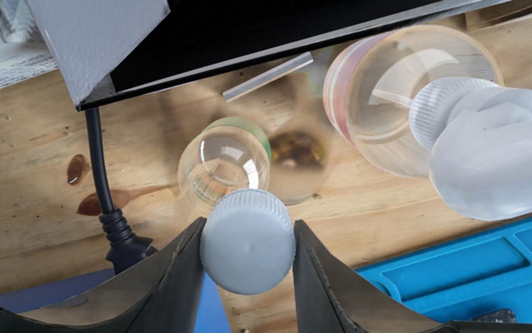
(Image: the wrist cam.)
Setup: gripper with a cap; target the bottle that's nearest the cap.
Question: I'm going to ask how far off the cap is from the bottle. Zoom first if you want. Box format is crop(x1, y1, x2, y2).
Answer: crop(160, 83, 410, 333)
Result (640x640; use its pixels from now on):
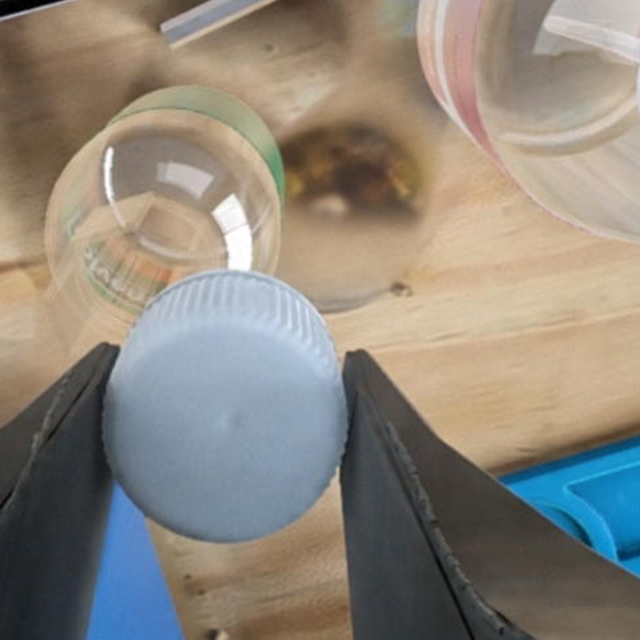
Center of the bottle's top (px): x=128, y=306
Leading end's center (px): x=229, y=373
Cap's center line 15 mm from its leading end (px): x=226, y=409
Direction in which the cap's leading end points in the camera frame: [-0.01, -0.16, 0.99]
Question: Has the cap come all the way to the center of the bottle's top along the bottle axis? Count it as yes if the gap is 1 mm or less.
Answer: No
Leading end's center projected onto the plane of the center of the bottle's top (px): x=232, y=356
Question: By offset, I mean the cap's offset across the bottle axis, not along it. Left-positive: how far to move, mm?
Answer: 17.2 mm
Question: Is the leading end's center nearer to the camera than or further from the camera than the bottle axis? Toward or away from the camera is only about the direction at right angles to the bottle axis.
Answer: Further
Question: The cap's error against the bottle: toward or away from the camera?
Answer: Away
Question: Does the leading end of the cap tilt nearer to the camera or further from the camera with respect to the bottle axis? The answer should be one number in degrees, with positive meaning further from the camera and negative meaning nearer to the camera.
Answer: 5
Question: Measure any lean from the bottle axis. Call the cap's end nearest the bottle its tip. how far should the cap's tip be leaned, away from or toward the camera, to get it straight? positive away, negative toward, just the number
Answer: -5°
